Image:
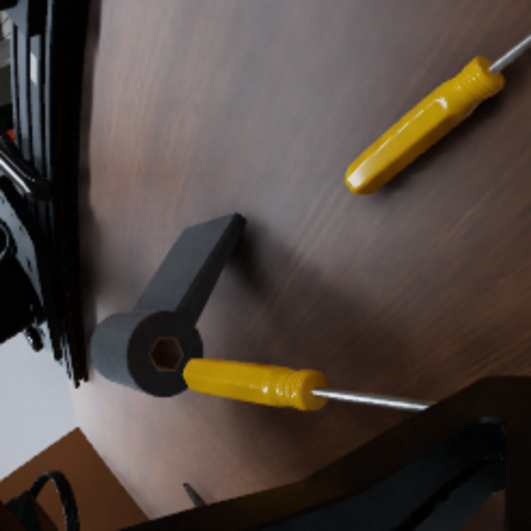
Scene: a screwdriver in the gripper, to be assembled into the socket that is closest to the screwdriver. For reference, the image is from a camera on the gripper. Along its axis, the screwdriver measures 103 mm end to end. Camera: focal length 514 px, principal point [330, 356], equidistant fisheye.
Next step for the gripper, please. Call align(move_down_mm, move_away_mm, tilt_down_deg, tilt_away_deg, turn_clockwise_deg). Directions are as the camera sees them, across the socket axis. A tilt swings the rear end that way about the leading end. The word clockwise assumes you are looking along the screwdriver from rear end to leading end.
align(-4.3, 2.2, 1, -1, 0)

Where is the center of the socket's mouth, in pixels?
[166, 354]

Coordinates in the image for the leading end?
[194, 373]

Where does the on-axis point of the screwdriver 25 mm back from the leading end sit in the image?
[242, 381]

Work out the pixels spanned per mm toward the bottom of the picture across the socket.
3.0

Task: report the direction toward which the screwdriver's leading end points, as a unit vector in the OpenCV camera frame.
[-0.69, -0.04, 0.73]

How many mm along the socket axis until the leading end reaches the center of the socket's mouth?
26.5 mm

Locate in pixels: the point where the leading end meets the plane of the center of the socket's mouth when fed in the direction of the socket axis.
[158, 366]

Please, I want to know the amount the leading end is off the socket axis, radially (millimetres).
4.9
